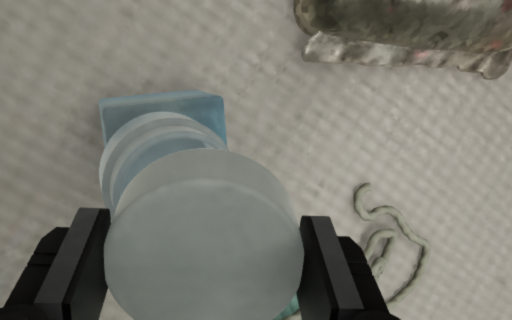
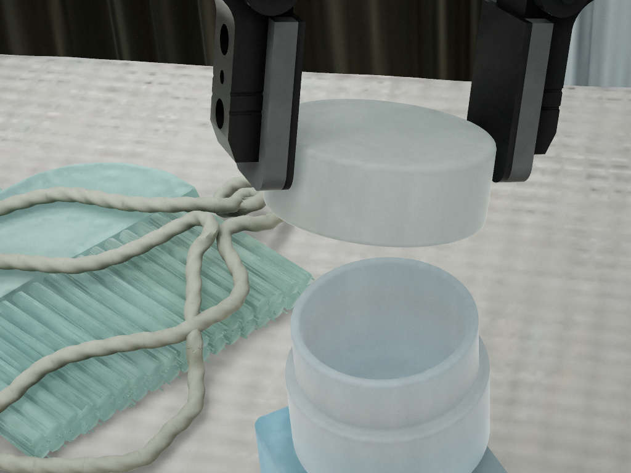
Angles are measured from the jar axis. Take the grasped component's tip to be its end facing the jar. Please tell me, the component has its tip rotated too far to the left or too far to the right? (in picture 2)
Too far to the left.
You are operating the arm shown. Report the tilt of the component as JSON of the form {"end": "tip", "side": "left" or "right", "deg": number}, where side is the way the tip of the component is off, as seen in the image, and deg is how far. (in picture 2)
{"end": "tip", "side": "left", "deg": 9}
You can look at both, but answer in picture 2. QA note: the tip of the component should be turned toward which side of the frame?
Right
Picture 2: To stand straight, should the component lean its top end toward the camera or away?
toward
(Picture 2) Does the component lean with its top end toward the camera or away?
away
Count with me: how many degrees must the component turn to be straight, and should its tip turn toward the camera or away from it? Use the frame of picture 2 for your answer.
19 degrees, away from the camera.
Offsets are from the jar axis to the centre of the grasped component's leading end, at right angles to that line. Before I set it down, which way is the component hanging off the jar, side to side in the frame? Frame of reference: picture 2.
Left
